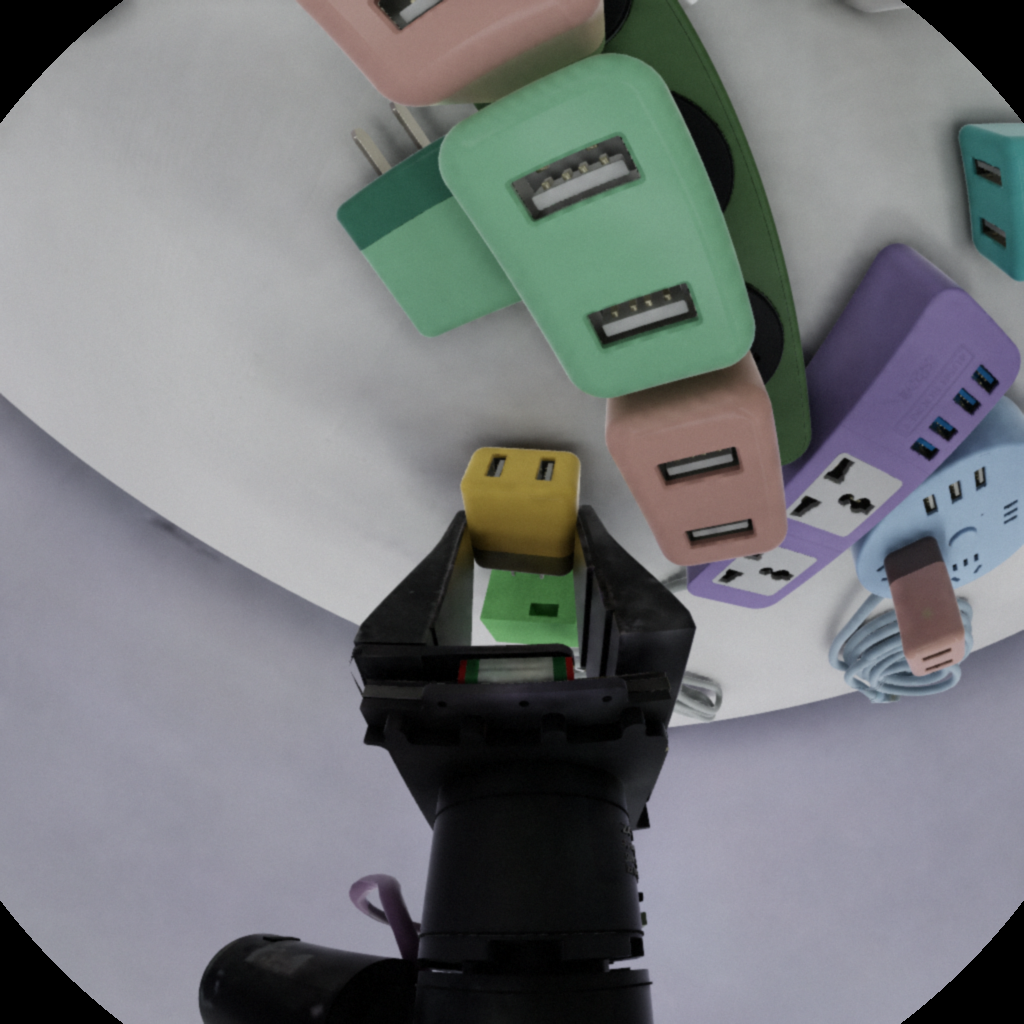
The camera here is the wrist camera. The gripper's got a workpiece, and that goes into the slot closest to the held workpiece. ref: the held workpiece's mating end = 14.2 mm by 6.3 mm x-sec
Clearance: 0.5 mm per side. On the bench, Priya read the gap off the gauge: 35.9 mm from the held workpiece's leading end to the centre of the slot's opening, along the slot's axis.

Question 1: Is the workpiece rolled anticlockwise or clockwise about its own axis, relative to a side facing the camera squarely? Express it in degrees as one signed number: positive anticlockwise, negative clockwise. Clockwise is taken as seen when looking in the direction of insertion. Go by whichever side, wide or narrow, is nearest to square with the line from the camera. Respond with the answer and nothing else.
-13
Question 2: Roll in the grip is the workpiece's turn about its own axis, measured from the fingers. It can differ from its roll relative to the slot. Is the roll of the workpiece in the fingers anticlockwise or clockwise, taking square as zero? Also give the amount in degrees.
11 degrees clockwise
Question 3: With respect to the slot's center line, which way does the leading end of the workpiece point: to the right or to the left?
Left
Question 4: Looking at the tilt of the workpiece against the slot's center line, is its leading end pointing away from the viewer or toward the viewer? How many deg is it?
3 degrees toward
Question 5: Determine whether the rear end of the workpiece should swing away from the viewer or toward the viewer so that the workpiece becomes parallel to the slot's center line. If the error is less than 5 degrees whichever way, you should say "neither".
neither
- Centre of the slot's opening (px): [543, 609]
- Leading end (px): [528, 574]
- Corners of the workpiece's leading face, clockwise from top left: [514, 568], [544, 571], [543, 580], [511, 577]
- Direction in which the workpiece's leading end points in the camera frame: [0.07, 0.72, 0.69]
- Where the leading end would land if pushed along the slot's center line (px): [543, 609]
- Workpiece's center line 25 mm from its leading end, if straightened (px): [514, 543]
